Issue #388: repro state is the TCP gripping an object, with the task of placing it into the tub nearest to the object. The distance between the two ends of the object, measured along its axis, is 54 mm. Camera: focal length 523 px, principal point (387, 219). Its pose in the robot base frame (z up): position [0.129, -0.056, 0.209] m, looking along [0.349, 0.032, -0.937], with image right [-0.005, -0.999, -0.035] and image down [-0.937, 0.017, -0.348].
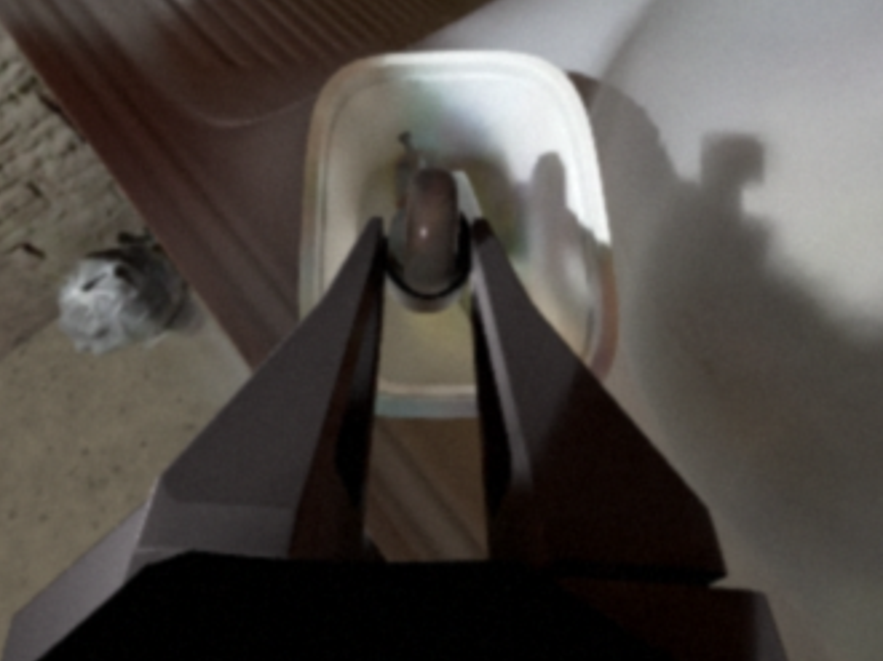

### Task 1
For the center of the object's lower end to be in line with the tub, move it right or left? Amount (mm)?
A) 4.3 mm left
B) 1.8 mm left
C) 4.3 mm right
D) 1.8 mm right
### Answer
C
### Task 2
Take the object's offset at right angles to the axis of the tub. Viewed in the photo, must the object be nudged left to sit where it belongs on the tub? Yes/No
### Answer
No
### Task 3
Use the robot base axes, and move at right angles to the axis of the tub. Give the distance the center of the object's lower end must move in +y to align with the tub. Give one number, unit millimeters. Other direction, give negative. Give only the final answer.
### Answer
-8.6
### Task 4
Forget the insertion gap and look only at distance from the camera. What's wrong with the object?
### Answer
Too close to the camera.
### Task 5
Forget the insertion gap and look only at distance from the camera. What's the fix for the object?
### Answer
Move it away from the camera.
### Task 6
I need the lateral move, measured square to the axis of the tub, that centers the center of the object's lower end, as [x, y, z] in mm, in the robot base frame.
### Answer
[19.5, -8.6, 0.0]
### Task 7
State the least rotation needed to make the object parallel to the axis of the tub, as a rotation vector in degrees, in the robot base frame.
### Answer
[0, 1, 0]
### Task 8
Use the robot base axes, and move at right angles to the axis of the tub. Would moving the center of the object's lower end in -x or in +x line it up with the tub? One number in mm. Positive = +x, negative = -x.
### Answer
19.5
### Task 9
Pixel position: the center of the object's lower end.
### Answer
(425, 272)
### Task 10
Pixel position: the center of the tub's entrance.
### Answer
(452, 210)
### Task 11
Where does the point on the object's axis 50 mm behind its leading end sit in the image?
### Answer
(432, 211)
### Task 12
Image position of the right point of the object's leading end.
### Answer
(467, 280)
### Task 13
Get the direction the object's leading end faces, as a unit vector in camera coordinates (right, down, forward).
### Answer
[0.04, 0.33, 0.94]
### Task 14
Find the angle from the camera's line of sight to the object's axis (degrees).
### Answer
13.8 deg
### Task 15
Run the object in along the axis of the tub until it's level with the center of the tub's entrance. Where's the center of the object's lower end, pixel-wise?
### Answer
(425, 274)
